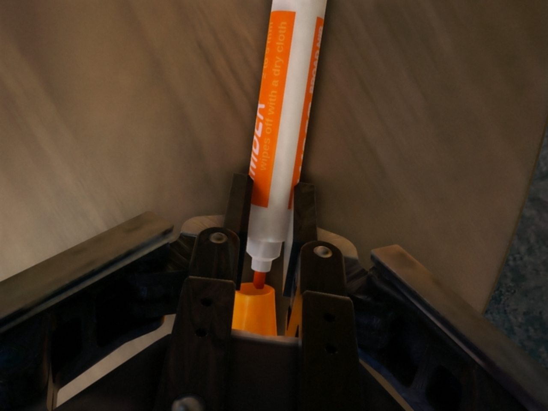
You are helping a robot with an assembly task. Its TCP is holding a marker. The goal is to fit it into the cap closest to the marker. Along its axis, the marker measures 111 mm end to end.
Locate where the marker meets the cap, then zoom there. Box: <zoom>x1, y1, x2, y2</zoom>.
<zoom>200, 200, 300, 300</zoom>
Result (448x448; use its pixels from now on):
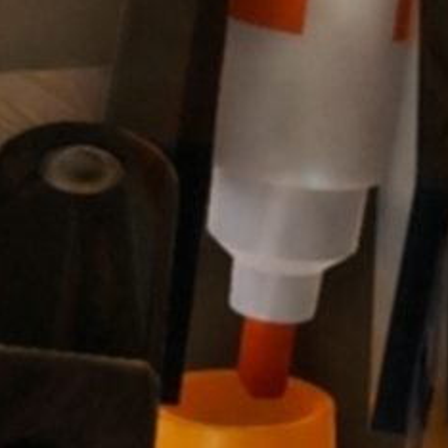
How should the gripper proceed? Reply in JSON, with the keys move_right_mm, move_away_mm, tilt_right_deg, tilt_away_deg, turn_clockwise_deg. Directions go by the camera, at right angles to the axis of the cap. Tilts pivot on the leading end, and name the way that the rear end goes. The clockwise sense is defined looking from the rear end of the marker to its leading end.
{"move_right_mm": -1.8, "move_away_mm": -0.5, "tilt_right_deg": -5, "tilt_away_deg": 3, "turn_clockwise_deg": 0}
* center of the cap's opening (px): (236, 398)
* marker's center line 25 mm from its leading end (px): (303, 91)
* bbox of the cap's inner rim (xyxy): [157, 374, 316, 424]
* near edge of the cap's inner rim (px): (235, 424)
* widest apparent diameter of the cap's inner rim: 159 px
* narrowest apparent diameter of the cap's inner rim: 50 px
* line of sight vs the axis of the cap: 72°
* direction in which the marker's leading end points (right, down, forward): [-0.14, 0.97, 0.19]
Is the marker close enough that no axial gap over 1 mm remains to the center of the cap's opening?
yes
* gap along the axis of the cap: 1 mm
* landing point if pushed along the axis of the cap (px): (259, 397)
